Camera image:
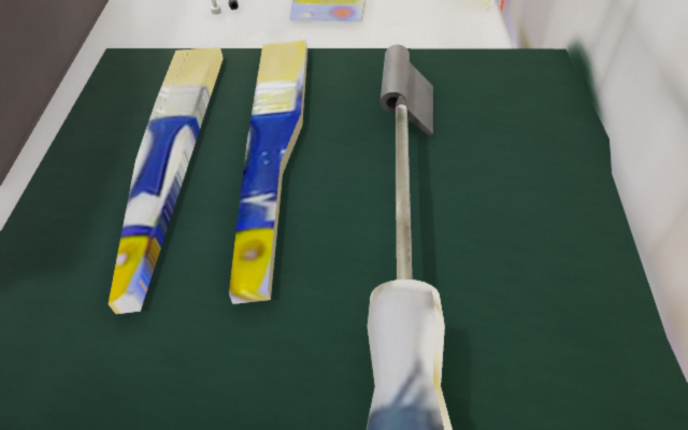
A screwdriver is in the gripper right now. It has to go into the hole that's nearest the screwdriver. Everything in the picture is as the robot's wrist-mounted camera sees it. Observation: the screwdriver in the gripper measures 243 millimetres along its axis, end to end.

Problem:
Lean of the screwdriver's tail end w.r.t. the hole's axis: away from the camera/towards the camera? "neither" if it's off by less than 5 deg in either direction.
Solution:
neither
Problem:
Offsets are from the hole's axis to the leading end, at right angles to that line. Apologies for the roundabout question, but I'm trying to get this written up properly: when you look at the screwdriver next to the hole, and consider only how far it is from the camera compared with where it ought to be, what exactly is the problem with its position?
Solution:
It's too close to the camera
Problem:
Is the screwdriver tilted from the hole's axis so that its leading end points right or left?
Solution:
left
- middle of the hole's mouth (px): (393, 102)
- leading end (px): (401, 96)
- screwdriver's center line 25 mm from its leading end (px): (402, 129)
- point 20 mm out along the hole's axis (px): (391, 127)
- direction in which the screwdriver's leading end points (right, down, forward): [0.05, -0.78, 0.63]
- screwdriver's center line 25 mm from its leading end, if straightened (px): (398, 129)
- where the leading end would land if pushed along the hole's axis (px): (401, 93)
